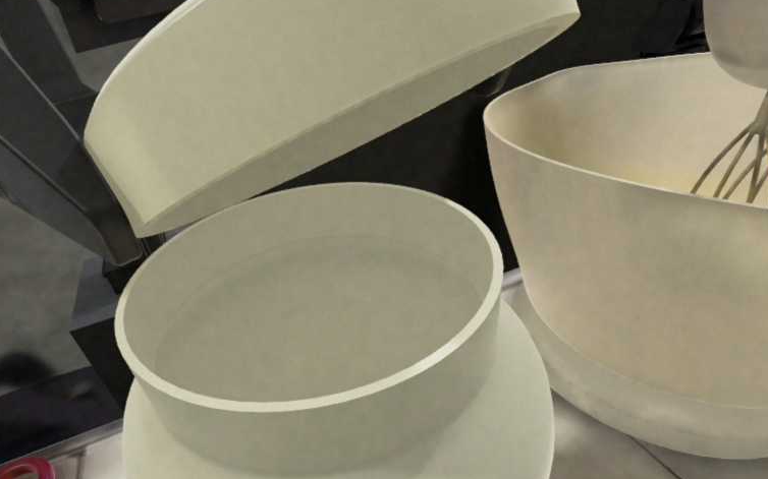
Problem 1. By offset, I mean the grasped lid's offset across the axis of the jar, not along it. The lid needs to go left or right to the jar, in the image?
Left
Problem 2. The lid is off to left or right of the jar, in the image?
Right
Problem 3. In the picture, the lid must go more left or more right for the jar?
More left
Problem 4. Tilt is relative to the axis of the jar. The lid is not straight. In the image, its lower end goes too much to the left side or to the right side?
right
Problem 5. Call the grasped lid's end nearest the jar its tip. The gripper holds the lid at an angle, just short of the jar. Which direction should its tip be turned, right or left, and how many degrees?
Left, 15.3 degrees
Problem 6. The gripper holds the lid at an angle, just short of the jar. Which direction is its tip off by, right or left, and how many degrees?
Right, 15.3 degrees
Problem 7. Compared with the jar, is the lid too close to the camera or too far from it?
Too far
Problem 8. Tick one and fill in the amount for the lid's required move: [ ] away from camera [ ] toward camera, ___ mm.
Toward camera, 7.1 mm
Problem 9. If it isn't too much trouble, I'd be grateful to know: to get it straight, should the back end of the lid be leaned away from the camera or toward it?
Toward
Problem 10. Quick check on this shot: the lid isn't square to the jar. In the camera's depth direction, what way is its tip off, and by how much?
Toward the camera, 23.0°
